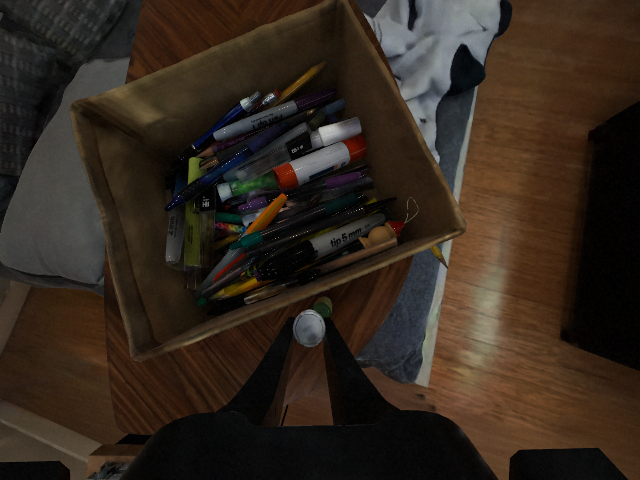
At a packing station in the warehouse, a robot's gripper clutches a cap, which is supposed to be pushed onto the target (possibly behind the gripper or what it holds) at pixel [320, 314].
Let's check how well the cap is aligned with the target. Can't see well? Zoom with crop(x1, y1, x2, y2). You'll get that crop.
crop(250, 250, 350, 350)
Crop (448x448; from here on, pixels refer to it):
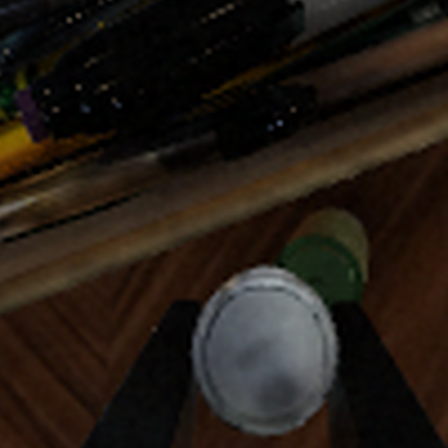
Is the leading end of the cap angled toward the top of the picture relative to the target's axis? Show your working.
Leading end at [265, 332]
20 mm back along its center line: [267, 355]
If it were straight, that would be at [248, 376]
The difference has a component of 20.6 px toward the top of the picture
At about 8.0 px/mm, that's 20.6 / 8.0 = 2.6 mm
Its back end leans asin(2.6 / 20) = 7° that way, so its leading end points toward the bottom of the picture
Answer: No
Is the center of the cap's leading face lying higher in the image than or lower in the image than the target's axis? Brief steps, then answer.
Leading end at [265, 332], target at [314, 290]
Gap along the axis ≈ 37.6 mm
Pushed straight on, it lands at [287, 276]
Its miss has a component of 13.5 px toward the top of the picture
Scale that way ≈ 5.39 px/mm
Offset = 13.5 / 5.39 = 2.5 mm
Answer: Higher
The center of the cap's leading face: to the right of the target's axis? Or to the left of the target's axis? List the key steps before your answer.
Leading end at [265, 332], target at [314, 290]
Gap along the axis ≈ 37.6 mm
Pushed straight on, it lands at [287, 276]
Its miss has a component of 26.6 px to the left
Scale that way ≈ 5.19 px/mm
Offset = 26.6 / 5.19 = 5.1 mm
Answer: Left
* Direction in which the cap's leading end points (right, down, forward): [-0.06, 0.25, 0.97]
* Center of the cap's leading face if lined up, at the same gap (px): [299, 350]
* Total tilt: 10°
